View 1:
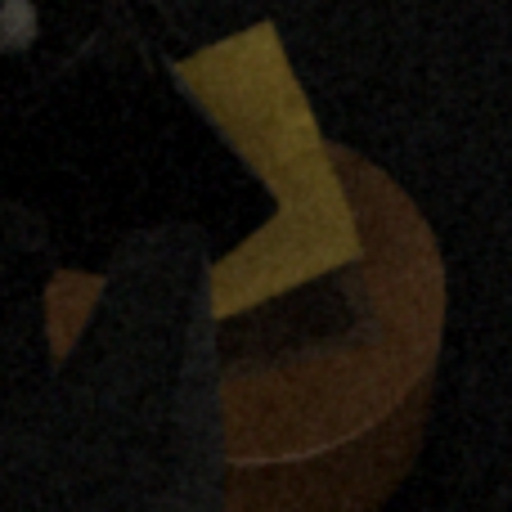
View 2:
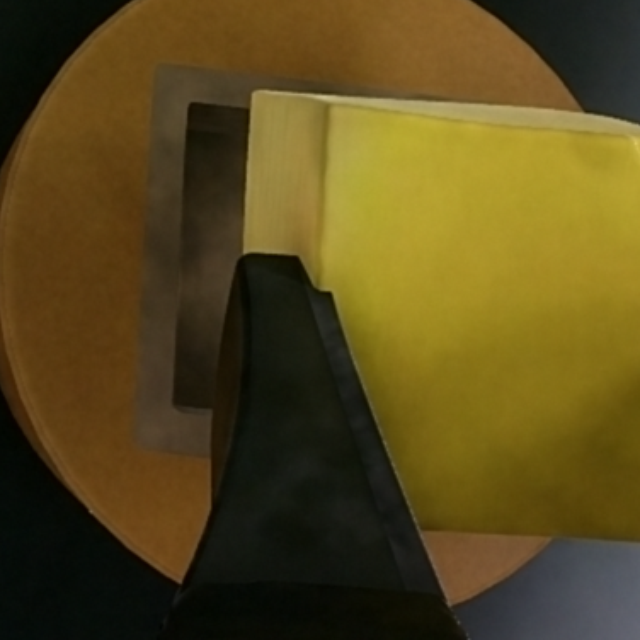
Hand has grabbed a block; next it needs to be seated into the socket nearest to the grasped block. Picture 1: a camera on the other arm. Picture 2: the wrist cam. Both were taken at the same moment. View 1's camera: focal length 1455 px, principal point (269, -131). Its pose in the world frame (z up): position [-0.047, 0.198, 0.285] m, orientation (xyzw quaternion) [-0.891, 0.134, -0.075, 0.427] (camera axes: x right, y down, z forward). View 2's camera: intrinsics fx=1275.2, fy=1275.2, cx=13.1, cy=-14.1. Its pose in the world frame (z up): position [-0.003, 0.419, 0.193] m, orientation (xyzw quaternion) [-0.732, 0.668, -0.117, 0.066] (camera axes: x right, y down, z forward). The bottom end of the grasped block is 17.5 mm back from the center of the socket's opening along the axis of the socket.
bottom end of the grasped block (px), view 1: (252, 228)
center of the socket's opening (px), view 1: (245, 275)
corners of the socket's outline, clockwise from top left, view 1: (134, 226), (303, 185), (363, 326), (179, 376)
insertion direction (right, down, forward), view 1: [-0.02, 0.78, 0.62]
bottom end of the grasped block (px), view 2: (397, 256)
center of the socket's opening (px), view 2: (326, 266)
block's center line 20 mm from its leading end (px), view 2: (458, 295)
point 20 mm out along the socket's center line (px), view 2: (386, 258)
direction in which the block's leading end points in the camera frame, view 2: [0.01, 0.03, 1.00]
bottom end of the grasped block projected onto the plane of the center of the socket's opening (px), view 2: (343, 262)
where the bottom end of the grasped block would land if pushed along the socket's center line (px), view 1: (251, 283)

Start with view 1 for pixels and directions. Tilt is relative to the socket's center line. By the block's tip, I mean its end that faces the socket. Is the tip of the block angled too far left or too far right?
Too far right

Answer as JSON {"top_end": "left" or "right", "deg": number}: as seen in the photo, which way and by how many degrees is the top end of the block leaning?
{"top_end": "left", "deg": 14.3}

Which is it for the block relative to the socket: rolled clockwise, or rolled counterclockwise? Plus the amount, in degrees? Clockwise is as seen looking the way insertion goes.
1.8° counterclockwise

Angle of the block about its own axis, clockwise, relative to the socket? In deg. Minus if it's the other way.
-1.8

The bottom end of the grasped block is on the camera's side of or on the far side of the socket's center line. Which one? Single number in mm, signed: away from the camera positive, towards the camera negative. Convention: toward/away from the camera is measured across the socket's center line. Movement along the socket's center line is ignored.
-1.9

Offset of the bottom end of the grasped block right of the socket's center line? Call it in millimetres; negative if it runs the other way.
1.2
